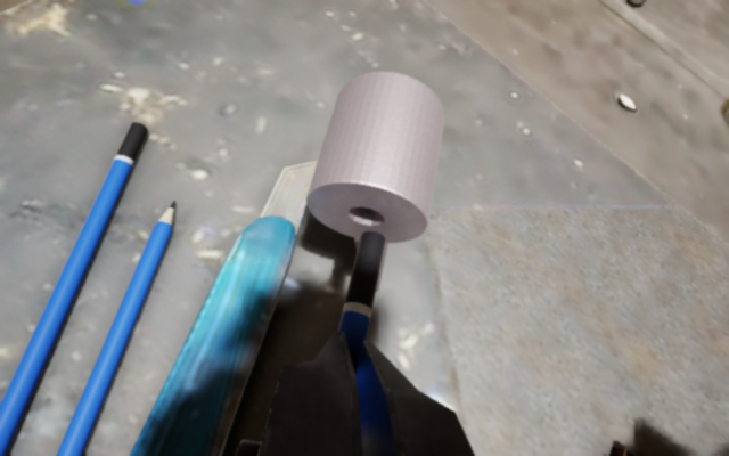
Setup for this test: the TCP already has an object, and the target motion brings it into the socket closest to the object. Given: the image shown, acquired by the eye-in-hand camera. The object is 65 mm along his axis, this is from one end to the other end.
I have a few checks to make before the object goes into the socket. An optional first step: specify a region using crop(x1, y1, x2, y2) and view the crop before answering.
crop(260, 170, 440, 350)
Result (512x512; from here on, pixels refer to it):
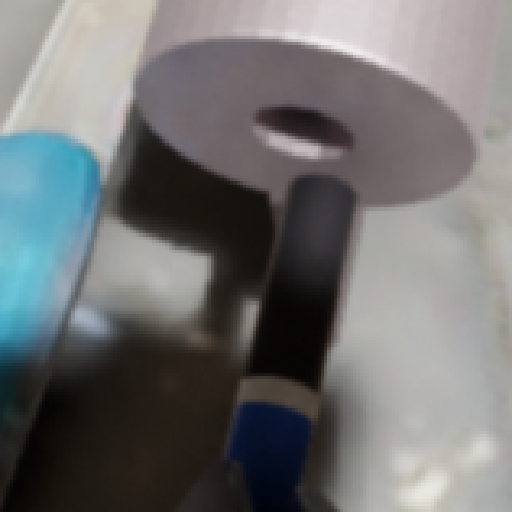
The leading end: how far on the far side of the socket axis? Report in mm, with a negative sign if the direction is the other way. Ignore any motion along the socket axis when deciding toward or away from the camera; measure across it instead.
+4.9
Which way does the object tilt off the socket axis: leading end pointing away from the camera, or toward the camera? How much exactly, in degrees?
away, 8°
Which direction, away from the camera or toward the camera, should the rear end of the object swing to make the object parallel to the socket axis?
away
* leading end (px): [325, 182]
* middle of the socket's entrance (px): [302, 133]
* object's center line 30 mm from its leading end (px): [265, 460]
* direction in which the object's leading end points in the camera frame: [0.20, -0.82, 0.53]
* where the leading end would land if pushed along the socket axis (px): [330, 160]
